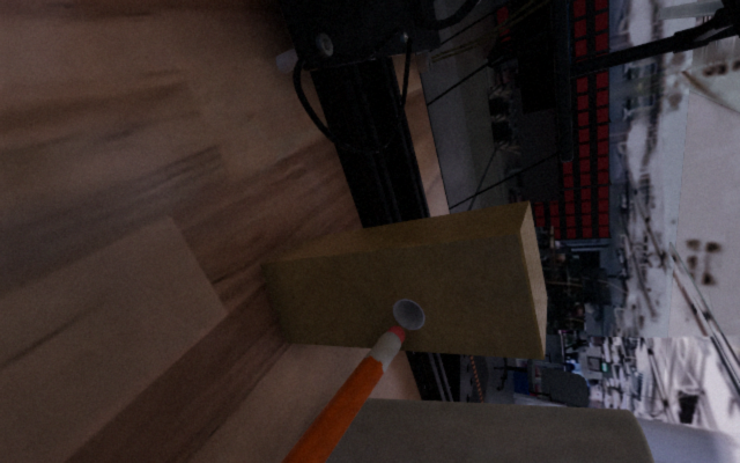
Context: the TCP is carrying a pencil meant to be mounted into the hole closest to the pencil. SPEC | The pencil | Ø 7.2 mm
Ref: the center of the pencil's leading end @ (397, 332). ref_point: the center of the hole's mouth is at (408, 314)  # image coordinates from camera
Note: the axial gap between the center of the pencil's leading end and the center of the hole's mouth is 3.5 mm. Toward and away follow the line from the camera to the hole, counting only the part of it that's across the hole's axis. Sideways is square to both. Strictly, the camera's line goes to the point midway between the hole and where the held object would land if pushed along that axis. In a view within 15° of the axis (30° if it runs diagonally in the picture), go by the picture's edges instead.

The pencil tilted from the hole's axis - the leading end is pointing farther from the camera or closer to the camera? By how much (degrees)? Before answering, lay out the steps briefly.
Leading end at (397, 332)
30 mm back along its center line: (354, 392)
If it were straight, that would be at (352, 395)
The difference has a component of 3.4 px closer to the camera
At about 2.43 px/mm, that's 3.4 / 2.43 = 1.4 mm
Its tail end leans asin(1.4 / 30) = 3° that way, so its leading end points farther from the camera
Final answer: Farther, 3°
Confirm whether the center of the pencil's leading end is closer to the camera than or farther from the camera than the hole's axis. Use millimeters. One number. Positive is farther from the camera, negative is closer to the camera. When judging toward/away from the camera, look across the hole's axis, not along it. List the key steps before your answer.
Leading end at (397, 332), hole at (408, 314)
Gap along the axis ≈ 3.5 mm
Pushed straight in, it lands at (401, 327)
Its miss has a component of 14.0 px farther from the camera
Scale that way ≈ 2.25 px/mm
Offset = 14.0 / 2.25 = 6.2 mm
Final answer: 6.2
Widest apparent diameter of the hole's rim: 32 px
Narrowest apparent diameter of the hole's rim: 24 px
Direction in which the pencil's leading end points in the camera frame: [0.45, -0.26, 0.85]
